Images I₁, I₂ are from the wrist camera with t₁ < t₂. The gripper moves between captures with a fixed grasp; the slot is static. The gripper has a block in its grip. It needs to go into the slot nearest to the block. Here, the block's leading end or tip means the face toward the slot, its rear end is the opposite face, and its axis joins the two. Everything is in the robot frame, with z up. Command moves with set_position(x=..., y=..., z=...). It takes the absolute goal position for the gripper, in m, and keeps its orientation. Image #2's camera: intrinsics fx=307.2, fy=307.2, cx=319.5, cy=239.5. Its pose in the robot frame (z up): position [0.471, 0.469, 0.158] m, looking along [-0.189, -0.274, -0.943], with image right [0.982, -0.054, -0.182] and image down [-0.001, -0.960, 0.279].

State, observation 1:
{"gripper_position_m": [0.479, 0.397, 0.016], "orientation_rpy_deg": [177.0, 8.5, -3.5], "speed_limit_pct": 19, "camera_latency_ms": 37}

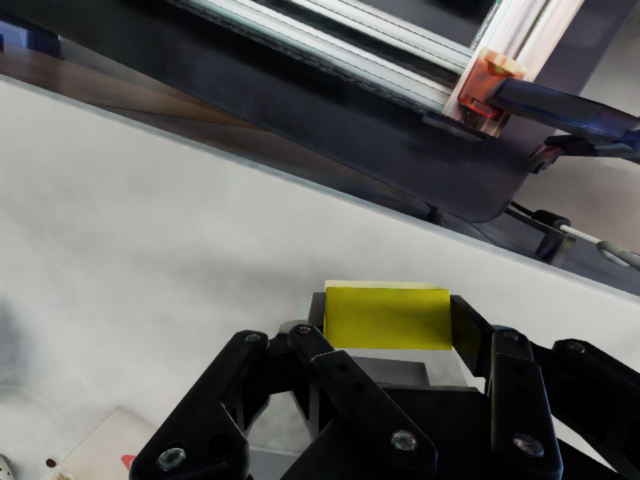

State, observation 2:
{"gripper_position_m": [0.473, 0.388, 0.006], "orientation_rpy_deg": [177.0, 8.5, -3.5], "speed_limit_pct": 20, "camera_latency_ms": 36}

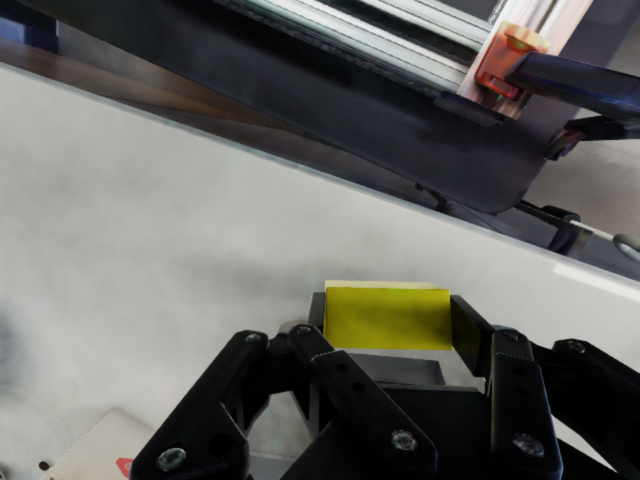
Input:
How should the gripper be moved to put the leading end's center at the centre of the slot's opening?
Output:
set_position(x=0.473, y=0.369, z=0.008)
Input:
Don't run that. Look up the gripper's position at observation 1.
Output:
[0.479, 0.397, 0.016]
